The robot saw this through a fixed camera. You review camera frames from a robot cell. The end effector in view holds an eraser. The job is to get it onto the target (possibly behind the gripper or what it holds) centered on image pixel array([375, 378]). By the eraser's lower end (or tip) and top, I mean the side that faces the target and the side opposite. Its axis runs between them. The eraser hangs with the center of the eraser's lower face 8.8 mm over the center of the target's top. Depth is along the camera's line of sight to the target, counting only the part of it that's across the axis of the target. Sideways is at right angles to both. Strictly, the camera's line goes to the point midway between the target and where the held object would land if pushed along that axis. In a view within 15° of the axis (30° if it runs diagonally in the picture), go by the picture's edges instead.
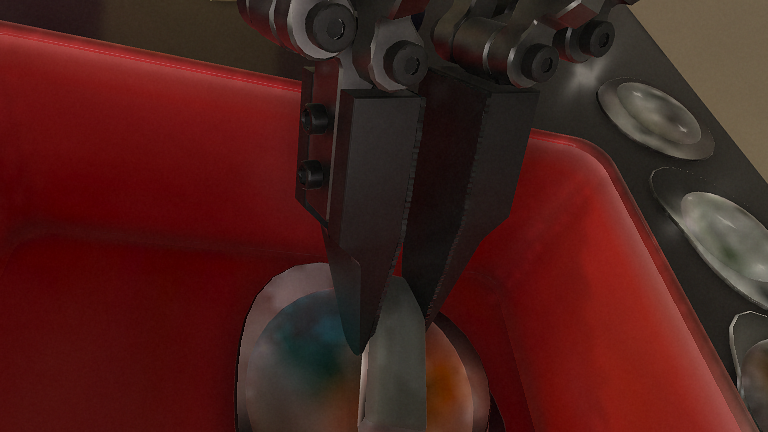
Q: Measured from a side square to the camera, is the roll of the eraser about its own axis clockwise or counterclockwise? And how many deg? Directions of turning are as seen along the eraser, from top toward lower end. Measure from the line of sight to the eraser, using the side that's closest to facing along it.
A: 30° counterclockwise

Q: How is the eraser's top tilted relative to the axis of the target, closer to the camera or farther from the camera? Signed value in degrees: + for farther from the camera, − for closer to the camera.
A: -1

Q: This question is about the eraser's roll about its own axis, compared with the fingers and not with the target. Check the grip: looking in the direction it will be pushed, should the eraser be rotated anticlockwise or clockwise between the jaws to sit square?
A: It should be rotated anticlockwise between the jaws.

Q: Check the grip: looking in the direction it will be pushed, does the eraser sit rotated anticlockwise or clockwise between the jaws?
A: It sits rotated clockwise between the jaws.

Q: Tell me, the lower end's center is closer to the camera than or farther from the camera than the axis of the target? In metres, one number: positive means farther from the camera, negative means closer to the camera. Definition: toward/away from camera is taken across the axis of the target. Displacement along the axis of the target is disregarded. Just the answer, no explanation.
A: 0.000

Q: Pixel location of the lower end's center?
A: x=387, y=361

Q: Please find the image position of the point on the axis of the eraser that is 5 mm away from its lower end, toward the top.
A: x=394, y=351

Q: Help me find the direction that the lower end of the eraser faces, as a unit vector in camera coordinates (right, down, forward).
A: [-0.30, 0.63, 0.72]

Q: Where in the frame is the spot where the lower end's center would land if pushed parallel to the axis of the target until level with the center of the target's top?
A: x=375, y=379
